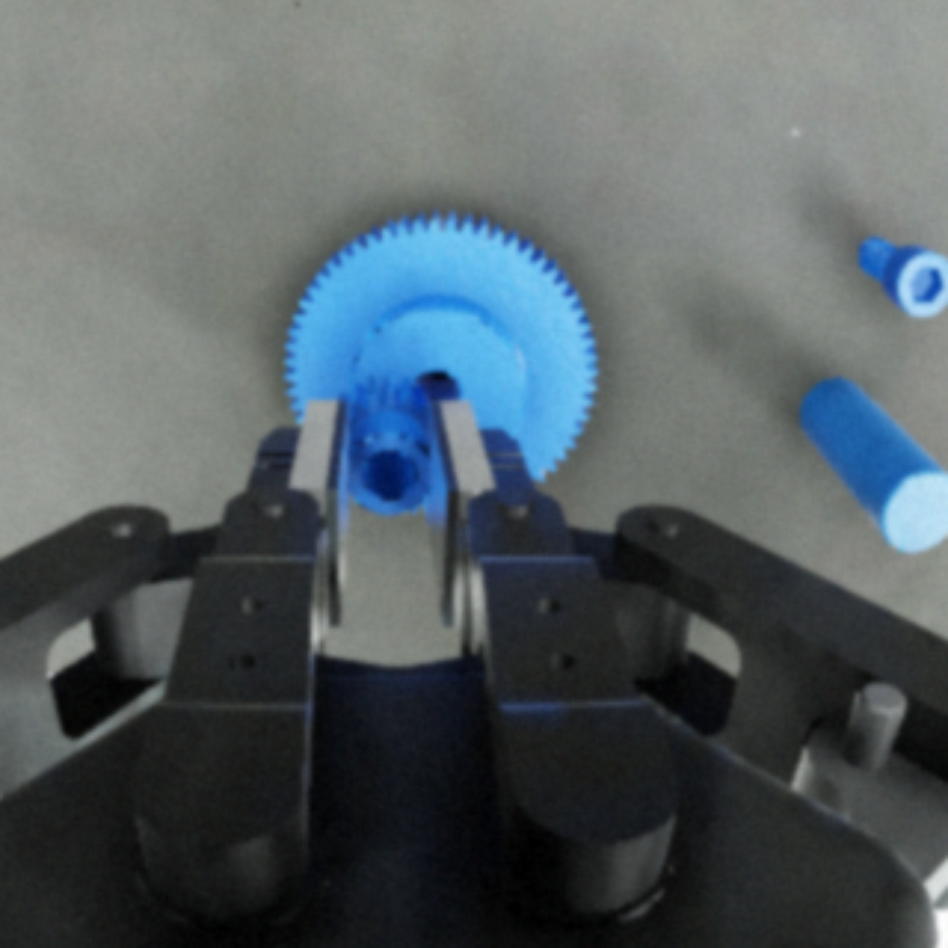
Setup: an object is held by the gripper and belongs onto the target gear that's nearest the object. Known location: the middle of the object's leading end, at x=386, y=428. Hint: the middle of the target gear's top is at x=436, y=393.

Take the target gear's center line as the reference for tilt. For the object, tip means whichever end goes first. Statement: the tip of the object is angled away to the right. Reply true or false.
false

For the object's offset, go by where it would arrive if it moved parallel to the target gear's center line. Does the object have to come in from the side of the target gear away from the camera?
Yes

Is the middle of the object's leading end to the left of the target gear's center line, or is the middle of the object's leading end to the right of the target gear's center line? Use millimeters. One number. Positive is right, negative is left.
-7.7

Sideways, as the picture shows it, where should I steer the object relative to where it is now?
Further right
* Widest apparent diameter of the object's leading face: 118 px
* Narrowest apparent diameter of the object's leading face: 107 px
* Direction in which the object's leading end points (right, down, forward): [-0.03, -0.29, 0.96]
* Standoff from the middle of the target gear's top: 2.6 mm
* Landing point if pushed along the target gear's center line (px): x=387, y=423
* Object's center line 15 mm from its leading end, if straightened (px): x=377, y=461
